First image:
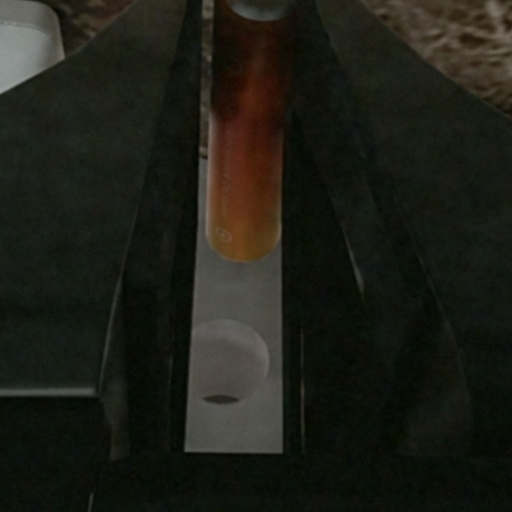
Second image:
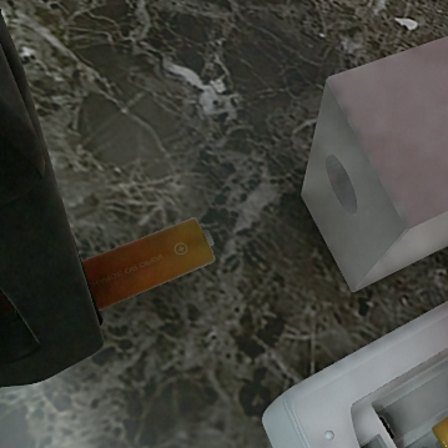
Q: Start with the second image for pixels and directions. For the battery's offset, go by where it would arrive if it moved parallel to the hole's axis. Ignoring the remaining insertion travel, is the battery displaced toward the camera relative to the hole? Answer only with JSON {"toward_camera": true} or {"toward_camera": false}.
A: {"toward_camera": false}
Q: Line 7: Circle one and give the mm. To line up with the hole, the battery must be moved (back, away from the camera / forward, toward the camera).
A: Forward, toward the camera, 3 mm
